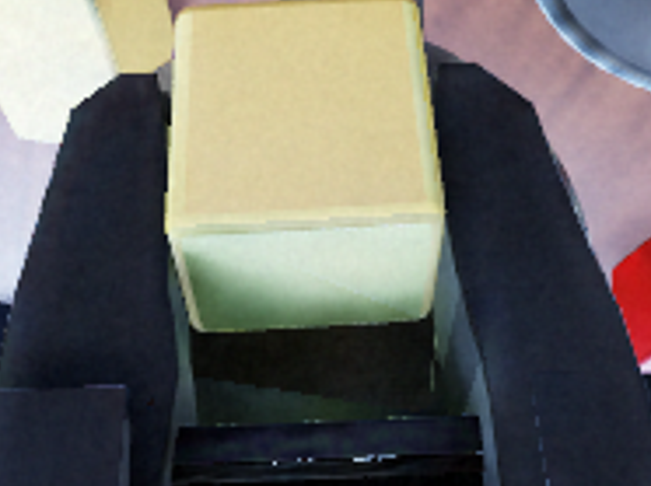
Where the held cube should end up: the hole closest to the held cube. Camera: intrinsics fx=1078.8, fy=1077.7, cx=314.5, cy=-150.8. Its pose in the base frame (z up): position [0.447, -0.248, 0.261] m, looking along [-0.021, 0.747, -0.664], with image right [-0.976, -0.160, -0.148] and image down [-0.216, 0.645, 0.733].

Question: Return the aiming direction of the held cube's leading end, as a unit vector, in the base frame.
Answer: [-0.19, 0.98, 0.03]
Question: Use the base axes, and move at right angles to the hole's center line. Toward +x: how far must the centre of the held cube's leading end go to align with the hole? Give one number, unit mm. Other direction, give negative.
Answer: -1.1
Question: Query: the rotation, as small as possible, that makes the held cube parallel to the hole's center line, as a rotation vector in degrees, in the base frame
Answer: [-2, 0, 1]
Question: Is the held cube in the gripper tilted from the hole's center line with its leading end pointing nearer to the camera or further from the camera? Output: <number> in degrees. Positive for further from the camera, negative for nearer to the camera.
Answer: -1
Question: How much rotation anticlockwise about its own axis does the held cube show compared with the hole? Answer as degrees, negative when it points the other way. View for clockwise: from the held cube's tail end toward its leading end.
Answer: 12
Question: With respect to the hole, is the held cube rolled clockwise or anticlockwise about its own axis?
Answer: Anticlockwise
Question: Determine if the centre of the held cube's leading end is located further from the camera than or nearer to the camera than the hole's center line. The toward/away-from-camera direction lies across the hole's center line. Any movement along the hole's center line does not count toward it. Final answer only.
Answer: Further
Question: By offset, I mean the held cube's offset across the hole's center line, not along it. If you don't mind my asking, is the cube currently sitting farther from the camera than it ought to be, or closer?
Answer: farther
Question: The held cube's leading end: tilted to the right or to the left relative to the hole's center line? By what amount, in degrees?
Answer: Left, 1°
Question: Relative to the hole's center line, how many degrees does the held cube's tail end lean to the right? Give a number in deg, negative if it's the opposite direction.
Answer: 1
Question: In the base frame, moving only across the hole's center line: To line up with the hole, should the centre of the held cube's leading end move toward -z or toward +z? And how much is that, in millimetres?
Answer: +z, 4.4 mm
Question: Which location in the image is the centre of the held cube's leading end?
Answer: [306, 216]
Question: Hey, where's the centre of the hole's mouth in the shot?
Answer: [310, 253]
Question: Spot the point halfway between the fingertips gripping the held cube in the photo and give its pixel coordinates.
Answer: [303, 114]
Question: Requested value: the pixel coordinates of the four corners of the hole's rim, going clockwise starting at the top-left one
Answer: [210, 120], [451, 151], [430, 414], [149, 369]
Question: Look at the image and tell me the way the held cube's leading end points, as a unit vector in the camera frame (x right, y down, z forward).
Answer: [0.02, 0.69, 0.72]
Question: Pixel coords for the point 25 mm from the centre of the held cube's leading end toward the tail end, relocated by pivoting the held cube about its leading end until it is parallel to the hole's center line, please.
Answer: [297, 124]
